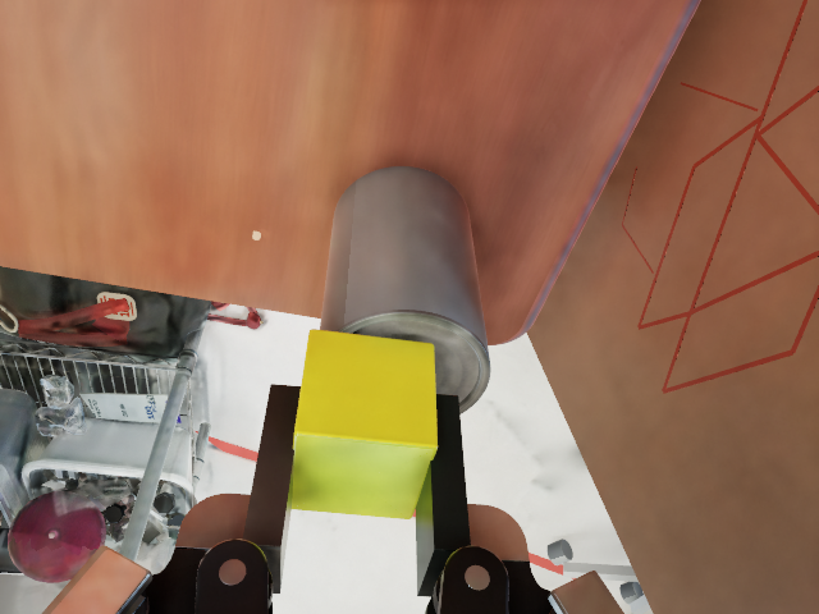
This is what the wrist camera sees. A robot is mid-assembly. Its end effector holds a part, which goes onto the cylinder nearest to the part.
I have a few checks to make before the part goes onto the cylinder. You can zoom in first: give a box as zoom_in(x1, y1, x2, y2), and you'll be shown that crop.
zoom_in(120, 174, 560, 614)
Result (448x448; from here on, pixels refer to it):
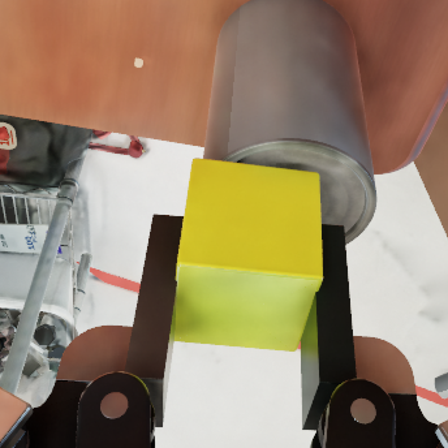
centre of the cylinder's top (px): (287, 203)
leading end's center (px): (248, 205)
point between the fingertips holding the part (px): (245, 244)
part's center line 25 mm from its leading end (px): (242, 296)
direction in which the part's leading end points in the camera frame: [0.00, -0.70, 0.71]
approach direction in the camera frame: [-0.01, -0.68, 0.73]
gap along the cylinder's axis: 1.4 mm
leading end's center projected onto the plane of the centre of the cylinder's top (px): (248, 201)
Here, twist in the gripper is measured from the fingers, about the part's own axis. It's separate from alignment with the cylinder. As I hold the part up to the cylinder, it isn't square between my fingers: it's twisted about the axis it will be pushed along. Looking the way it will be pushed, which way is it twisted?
Clockwise
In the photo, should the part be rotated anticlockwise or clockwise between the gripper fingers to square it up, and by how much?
It should be rotated 2° anticlockwise between the fingers.
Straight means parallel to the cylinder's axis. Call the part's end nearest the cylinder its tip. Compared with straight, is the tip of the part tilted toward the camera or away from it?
The tip is tilted 2° toward the camera.
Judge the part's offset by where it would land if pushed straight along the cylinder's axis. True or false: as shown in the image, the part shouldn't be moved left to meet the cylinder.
True
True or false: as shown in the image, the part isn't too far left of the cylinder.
False
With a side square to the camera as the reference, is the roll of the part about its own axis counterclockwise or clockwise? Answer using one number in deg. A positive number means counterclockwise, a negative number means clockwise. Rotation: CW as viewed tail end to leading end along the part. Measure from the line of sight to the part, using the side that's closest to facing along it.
-5
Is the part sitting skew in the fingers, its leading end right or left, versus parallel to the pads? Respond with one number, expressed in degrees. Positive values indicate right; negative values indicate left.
+1
